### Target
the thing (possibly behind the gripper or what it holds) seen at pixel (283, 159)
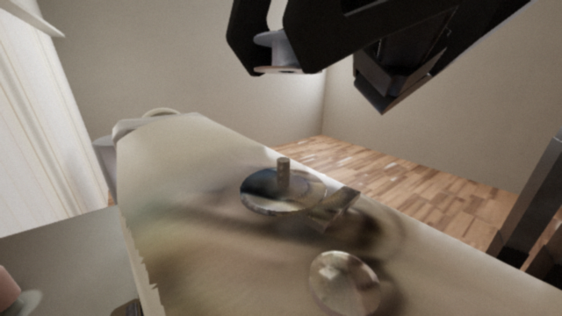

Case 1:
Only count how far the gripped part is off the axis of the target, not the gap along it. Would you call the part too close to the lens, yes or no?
Yes

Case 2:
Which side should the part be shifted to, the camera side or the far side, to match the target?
The far side, 8 mm.

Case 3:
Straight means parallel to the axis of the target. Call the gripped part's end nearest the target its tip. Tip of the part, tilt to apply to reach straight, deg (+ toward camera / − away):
-4°

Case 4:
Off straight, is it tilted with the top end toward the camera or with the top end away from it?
Top away

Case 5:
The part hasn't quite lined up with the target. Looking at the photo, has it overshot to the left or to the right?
It has overshot to the right.

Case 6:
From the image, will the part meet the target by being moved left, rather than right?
Yes

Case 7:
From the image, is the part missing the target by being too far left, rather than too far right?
No
